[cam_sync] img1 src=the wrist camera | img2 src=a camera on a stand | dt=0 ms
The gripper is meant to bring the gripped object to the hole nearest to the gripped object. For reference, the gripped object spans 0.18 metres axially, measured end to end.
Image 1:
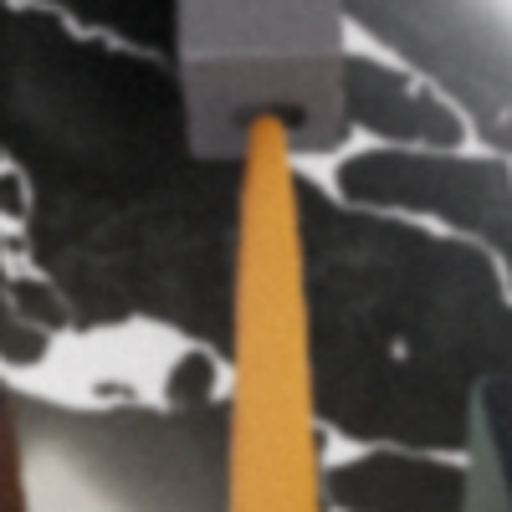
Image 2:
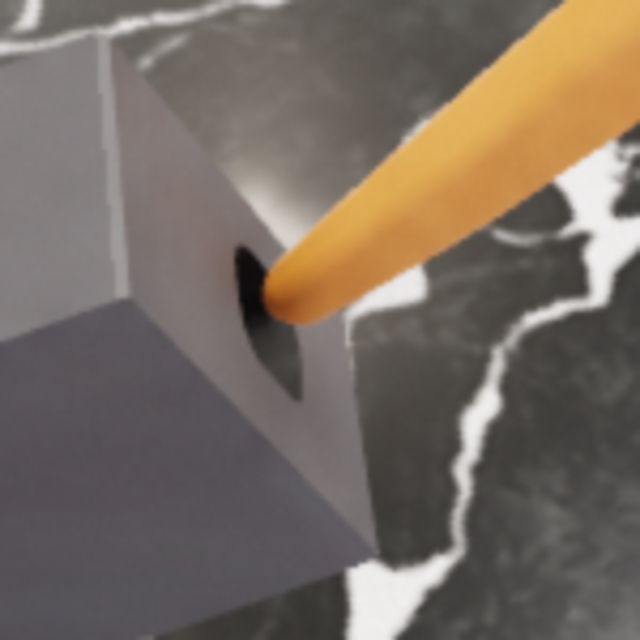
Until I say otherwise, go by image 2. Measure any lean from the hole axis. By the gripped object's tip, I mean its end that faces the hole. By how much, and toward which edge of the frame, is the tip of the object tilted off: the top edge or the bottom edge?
15° toward the bottom edge

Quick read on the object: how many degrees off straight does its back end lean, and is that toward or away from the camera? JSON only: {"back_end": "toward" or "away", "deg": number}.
{"back_end": "toward", "deg": 19}

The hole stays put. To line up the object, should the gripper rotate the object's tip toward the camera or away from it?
Rotate the tip 19° toward the camera.

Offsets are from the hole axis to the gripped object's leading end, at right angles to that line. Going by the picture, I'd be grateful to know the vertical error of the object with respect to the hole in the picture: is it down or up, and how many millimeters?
Up, 0.8 mm

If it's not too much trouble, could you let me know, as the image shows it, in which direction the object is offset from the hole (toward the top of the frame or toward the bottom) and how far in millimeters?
Toward the top of the frame, 0.8 mm

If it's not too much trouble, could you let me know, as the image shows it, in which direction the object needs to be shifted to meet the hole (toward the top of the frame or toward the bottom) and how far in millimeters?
Toward the bottom of the frame, 0.8 mm

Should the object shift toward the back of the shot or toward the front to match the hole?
Toward the back

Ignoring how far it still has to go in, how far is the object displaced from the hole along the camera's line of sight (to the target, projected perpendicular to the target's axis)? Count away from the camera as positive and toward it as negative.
-1.3 mm

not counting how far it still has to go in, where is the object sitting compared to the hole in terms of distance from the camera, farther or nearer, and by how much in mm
nearer, 1.3 mm
